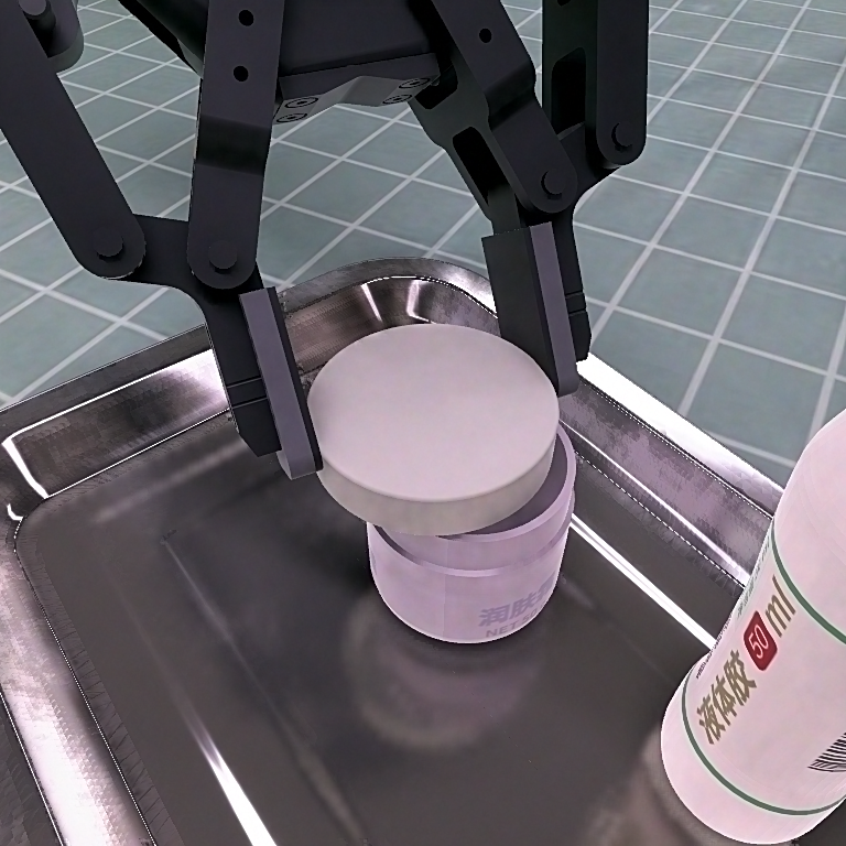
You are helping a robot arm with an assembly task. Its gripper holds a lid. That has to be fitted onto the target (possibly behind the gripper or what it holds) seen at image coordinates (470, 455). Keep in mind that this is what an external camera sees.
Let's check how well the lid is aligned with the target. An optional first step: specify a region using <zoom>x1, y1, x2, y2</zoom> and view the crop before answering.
<zoom>220, 210, 670, 660</zoom>
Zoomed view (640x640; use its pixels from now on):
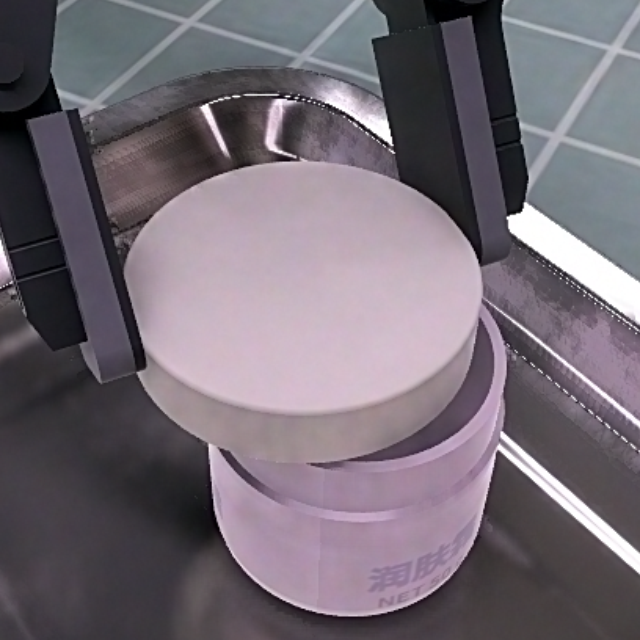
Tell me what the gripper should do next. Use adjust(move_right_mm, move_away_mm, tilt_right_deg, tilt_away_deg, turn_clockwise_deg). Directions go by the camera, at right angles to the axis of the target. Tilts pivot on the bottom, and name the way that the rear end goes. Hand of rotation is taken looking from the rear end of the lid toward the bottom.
adjust(8.7, -3.6, 0, -1, 0)
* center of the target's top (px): (356, 349)
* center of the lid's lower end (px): (301, 324)
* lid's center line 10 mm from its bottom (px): (301, 277)
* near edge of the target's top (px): (355, 473)
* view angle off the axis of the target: 42 degrees
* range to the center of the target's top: 16.3 cm
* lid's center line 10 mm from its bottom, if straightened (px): (301, 278)
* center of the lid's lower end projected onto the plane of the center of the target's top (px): (301, 329)
